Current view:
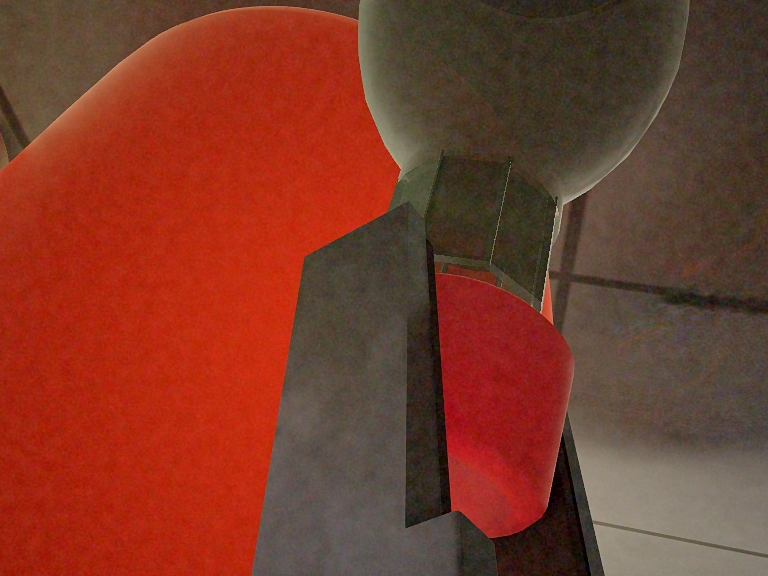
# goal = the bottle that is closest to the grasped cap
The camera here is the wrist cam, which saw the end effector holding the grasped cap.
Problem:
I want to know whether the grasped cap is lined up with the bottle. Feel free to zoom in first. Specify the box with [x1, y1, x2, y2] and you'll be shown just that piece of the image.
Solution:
[330, 130, 700, 500]
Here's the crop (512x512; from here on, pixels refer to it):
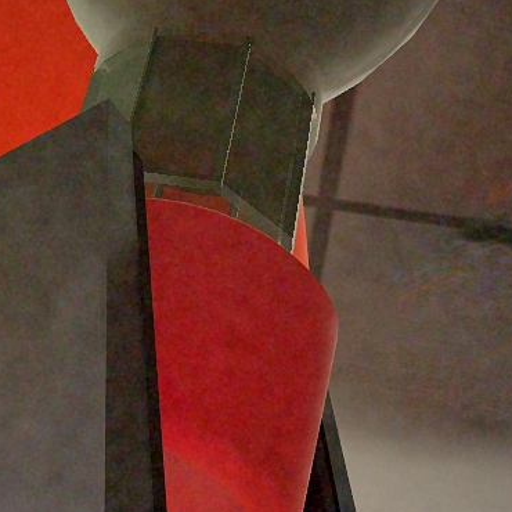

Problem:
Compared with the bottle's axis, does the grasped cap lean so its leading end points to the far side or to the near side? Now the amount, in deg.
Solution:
1 deg to the near side

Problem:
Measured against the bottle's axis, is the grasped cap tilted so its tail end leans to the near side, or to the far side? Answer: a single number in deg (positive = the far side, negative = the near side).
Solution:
1

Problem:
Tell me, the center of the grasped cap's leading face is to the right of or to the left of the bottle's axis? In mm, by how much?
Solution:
2 mm right

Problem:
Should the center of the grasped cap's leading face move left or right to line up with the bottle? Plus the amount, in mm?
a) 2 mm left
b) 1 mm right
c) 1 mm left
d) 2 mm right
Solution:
a

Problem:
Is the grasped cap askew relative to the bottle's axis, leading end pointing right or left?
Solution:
right

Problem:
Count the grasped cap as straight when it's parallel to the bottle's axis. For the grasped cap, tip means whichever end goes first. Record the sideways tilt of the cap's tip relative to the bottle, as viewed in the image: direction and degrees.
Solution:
Right, 4°

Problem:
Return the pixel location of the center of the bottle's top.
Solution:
[169, 251]

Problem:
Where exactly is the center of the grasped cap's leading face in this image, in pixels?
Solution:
[182, 287]

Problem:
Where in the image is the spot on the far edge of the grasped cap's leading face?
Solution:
[164, 361]

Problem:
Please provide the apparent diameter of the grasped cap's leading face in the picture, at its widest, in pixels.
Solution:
309

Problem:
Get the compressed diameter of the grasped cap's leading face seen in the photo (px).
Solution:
168

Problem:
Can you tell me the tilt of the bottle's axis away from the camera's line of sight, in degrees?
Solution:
55

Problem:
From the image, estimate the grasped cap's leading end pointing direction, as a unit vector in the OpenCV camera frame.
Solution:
[0.29, -0.77, 0.57]

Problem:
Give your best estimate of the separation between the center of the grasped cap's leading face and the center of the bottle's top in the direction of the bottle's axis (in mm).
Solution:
4

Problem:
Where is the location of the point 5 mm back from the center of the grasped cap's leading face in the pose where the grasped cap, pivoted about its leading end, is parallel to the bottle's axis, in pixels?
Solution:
[173, 329]

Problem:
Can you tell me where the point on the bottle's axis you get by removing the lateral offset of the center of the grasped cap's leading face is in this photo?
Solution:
[162, 284]
